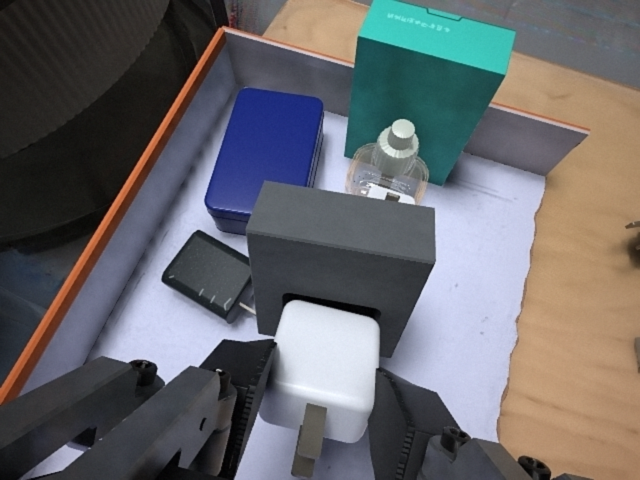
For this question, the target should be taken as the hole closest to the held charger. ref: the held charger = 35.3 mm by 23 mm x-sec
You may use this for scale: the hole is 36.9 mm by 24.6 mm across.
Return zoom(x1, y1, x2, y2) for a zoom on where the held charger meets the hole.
zoom(220, 220, 480, 480)
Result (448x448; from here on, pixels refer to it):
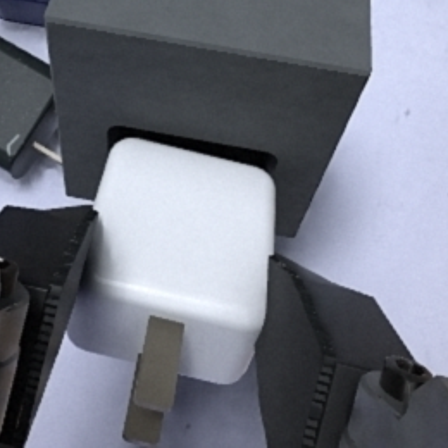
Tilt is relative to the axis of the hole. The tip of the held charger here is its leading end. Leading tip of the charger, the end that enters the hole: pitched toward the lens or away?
Away
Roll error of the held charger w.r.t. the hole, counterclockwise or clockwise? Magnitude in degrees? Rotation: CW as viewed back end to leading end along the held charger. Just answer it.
Clockwise, 5°
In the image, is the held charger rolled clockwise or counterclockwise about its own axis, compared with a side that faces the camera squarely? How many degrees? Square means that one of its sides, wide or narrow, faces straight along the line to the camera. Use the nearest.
Clockwise, 5°
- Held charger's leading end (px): (187, 182)
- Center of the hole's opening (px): (188, 167)
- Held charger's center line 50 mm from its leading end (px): (148, 410)
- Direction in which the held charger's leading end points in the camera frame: [0.14, -0.56, 0.81]
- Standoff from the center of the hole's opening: 3.5 mm
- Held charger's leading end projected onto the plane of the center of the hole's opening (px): (189, 168)
